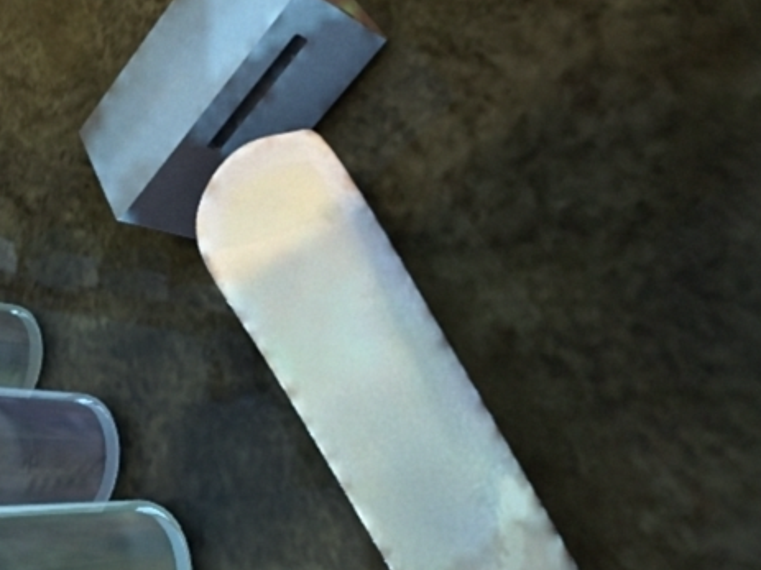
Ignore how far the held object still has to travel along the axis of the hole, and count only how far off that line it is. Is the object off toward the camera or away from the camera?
toward the camera

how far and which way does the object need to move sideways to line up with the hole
11.2 mm right

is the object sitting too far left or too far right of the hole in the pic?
too far left

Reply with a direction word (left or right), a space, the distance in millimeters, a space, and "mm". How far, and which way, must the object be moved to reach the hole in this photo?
right 11.2 mm

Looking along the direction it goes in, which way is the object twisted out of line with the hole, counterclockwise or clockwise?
It's twisted 21° clockwise out of line.

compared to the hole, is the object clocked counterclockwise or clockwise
clockwise

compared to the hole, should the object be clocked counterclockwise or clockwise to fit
counterclockwise
